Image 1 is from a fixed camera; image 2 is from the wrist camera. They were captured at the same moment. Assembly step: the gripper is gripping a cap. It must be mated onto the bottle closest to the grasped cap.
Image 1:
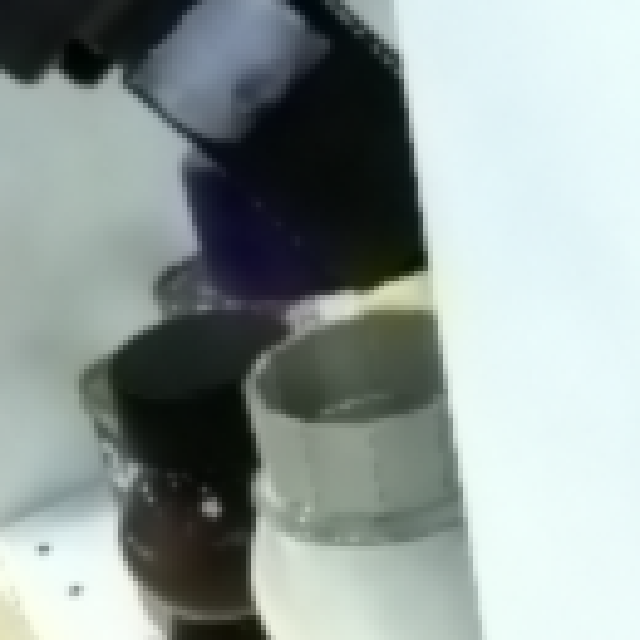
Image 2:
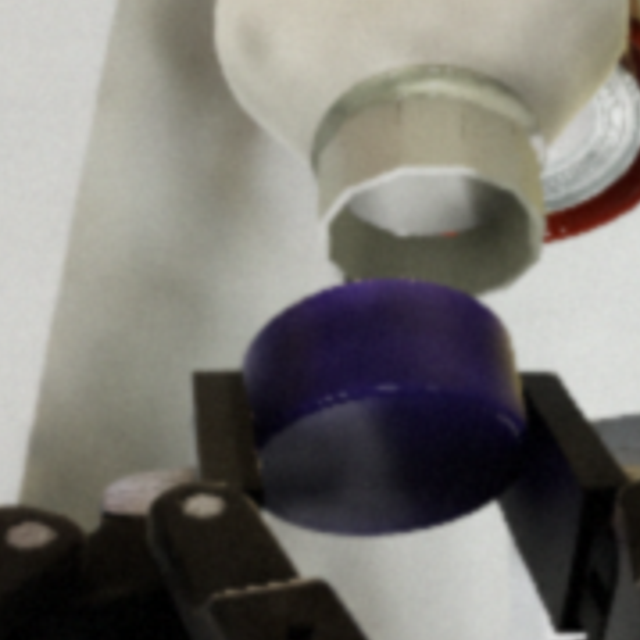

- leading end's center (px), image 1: [360, 243]
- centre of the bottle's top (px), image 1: [367, 365]
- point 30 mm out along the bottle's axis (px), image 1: [335, 171]
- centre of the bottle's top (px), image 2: [431, 242]
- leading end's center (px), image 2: [375, 367]
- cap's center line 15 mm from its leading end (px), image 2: [385, 456]
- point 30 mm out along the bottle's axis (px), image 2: [436, 411]
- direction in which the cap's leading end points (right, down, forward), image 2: [0.02, -0.79, 0.62]
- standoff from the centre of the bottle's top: 22.5 mm
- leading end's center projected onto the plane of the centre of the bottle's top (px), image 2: [375, 243]
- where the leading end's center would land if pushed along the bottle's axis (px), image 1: [384, 390]
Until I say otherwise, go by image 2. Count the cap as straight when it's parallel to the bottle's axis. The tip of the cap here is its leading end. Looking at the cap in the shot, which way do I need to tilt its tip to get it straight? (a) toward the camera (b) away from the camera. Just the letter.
a
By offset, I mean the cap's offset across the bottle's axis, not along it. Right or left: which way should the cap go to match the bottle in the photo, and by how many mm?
Right, 8.8 mm
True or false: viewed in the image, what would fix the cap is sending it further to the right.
True
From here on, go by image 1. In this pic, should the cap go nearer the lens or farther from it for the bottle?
Farther
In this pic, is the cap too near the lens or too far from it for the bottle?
Too near
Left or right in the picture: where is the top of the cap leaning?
Left
